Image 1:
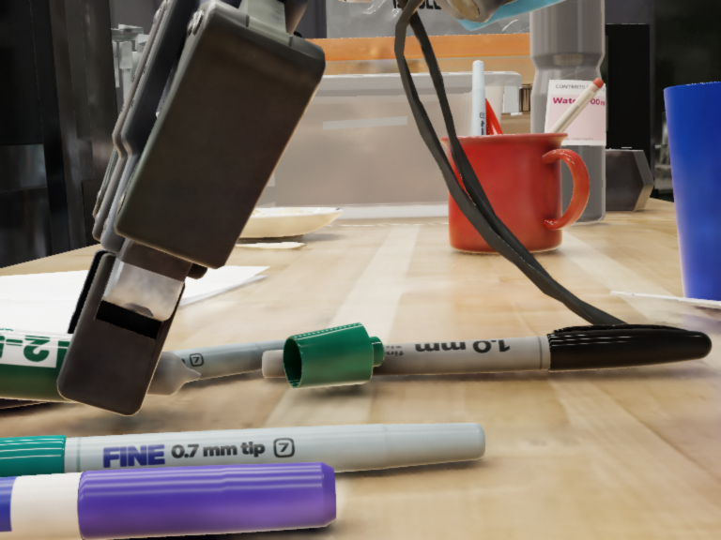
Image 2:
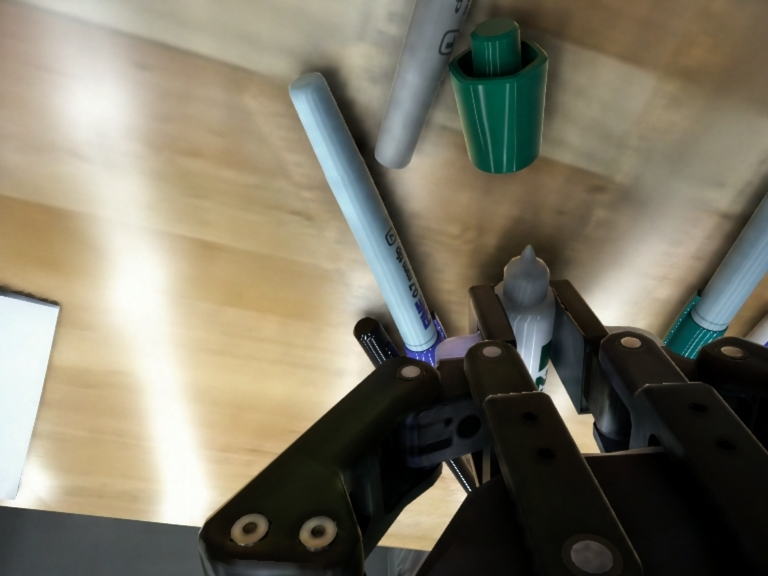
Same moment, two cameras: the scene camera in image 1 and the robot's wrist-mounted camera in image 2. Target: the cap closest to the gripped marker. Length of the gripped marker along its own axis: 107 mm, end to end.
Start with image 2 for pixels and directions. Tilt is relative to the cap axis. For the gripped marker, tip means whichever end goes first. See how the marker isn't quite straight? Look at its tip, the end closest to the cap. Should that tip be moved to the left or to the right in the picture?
Left
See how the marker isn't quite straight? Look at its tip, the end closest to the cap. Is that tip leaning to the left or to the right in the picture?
Right
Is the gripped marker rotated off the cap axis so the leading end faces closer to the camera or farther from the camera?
farther
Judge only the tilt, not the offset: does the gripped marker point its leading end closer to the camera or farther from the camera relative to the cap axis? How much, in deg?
farther, 11 degrees
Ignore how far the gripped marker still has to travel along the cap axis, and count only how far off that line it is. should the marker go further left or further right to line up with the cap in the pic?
further left
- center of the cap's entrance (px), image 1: (292, 362)
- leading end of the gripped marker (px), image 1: (200, 376)
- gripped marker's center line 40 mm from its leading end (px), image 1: (48, 363)
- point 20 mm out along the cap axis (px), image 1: (226, 369)
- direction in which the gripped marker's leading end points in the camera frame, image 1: [0.94, 0.12, 0.31]
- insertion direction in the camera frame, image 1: [0.90, -0.06, 0.43]
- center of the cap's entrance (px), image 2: (504, 153)
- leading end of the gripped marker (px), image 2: (529, 245)
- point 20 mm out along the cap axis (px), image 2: (508, 221)
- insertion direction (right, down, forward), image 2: [-0.20, -0.68, -0.70]
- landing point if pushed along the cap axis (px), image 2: (526, 149)
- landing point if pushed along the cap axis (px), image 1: (299, 364)
